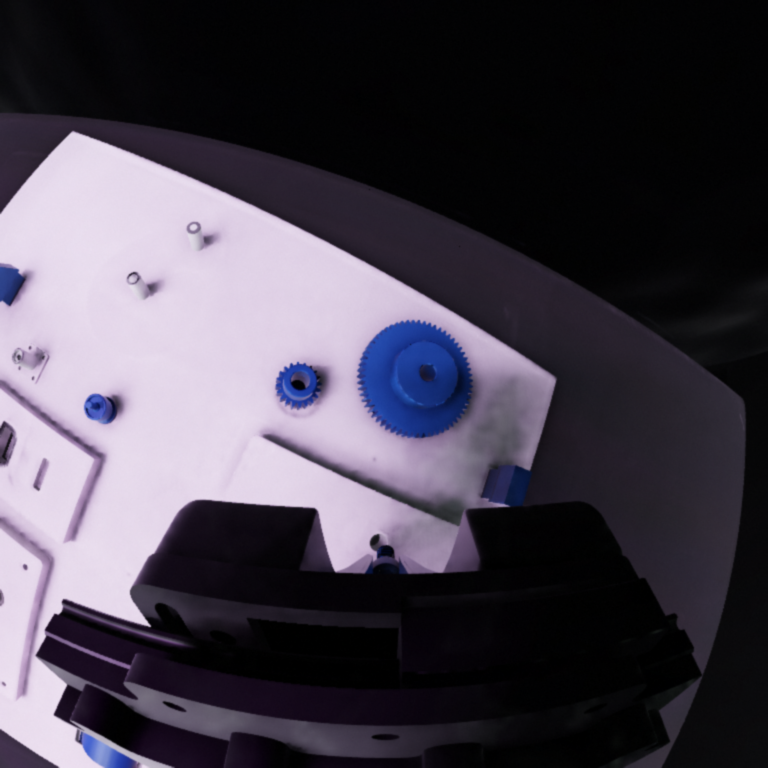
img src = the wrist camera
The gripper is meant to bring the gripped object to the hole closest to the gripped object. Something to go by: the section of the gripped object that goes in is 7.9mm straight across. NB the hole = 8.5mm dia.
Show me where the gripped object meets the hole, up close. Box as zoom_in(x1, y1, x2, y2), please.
zoom_in(350, 490, 450, 590)
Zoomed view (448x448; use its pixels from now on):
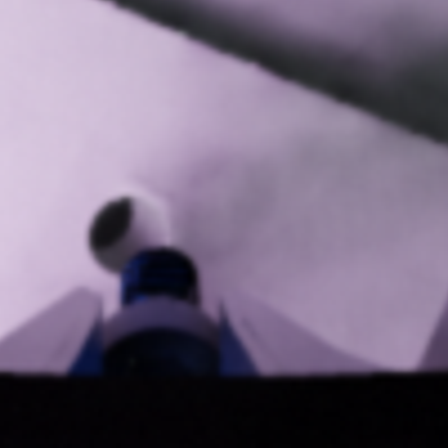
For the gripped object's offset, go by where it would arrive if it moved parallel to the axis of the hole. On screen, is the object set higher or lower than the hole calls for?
lower
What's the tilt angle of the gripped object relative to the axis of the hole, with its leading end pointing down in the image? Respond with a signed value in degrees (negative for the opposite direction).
-8
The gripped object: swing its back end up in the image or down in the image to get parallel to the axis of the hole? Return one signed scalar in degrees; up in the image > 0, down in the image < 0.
8
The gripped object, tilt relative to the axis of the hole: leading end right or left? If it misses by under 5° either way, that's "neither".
Right
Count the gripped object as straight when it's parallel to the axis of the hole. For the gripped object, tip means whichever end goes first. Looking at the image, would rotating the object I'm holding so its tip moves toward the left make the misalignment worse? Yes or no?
No
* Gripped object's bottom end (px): [160, 280]
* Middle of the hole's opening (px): [129, 236]
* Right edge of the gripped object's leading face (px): [199, 281]
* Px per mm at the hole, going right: 9.1
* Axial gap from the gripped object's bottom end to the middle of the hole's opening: 8.8 mm
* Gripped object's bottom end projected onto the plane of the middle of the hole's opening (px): [135, 262]
